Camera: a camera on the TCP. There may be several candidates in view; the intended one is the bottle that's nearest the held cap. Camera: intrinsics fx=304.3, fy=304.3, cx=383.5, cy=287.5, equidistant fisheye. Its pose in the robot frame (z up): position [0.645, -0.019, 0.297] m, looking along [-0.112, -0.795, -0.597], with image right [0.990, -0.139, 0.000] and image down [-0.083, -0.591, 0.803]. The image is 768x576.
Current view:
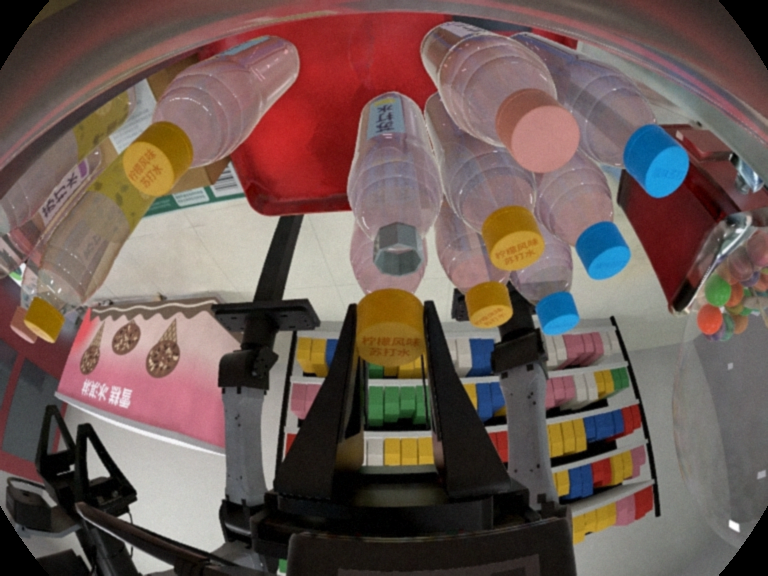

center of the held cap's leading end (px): (390, 314)
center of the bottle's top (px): (398, 261)
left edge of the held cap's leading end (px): (355, 315)
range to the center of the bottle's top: 15.4 cm
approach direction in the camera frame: [0.00, -0.80, 0.60]
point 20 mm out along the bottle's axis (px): (400, 293)
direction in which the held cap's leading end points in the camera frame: [0.00, -0.65, 0.76]
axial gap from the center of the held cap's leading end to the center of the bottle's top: 0.0299 m
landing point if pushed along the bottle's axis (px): (389, 264)
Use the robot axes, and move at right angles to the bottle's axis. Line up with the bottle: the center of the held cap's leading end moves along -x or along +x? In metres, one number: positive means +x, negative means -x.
+0.0051
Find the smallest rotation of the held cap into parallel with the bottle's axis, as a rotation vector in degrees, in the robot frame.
[13, -2, 0]
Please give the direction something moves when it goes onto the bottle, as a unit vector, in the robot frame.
[0.00, 0.00, -1.00]
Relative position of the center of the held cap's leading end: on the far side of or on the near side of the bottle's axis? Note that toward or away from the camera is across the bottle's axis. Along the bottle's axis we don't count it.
far side
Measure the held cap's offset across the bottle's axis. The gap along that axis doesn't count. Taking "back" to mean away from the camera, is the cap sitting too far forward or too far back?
too far back
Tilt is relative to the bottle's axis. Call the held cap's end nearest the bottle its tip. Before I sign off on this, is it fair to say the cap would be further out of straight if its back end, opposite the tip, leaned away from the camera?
No
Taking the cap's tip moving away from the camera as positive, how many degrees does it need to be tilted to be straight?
-13°
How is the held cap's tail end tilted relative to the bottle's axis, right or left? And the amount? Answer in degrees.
0°
